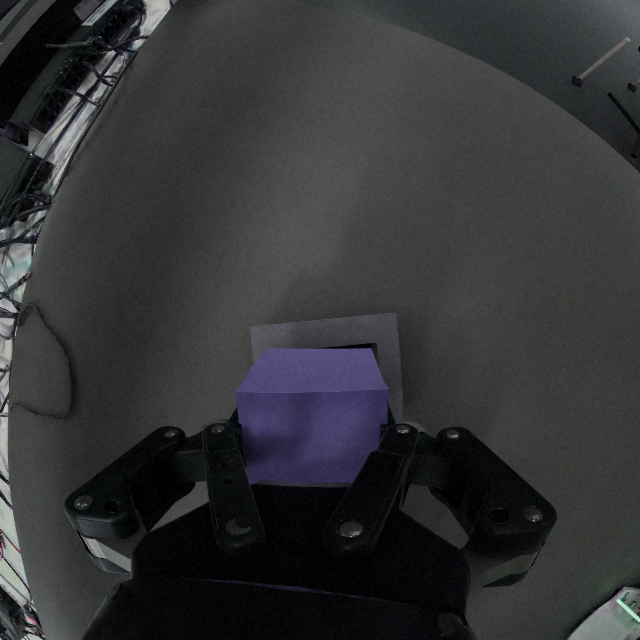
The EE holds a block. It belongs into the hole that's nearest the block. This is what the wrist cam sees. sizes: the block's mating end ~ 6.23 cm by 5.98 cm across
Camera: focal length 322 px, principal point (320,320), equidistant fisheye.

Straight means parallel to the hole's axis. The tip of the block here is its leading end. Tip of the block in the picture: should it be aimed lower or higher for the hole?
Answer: lower
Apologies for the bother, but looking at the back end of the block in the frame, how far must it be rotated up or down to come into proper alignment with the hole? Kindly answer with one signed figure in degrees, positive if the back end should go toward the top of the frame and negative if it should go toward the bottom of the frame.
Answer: +9°
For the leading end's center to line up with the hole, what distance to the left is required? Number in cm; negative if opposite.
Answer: -0.8
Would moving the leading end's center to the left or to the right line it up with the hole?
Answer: Right
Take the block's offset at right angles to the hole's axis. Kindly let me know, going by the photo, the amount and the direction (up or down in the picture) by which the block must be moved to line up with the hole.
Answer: Down, 3 mm
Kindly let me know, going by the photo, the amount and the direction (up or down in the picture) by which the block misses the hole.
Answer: Up, 3 mm
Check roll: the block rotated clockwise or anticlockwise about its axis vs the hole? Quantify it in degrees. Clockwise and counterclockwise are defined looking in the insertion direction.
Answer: 5 deg clockwise
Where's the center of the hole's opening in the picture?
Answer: (333,393)
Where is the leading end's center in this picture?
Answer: (319,395)
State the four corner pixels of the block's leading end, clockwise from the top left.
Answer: (266,347), (373,347), (369,438), (272,436)
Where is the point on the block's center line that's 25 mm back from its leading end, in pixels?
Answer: (317,414)
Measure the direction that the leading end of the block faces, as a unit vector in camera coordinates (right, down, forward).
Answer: [0.05, -0.17, 0.98]
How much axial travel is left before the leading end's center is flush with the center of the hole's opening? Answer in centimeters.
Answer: Unclear when looking along the axis: roughly 0.5 to 2.7 cm. A side view would help.
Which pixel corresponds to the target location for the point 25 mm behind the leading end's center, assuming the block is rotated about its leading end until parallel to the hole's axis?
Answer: (317,407)
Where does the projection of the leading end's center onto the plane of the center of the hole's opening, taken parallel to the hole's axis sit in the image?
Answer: (321,389)
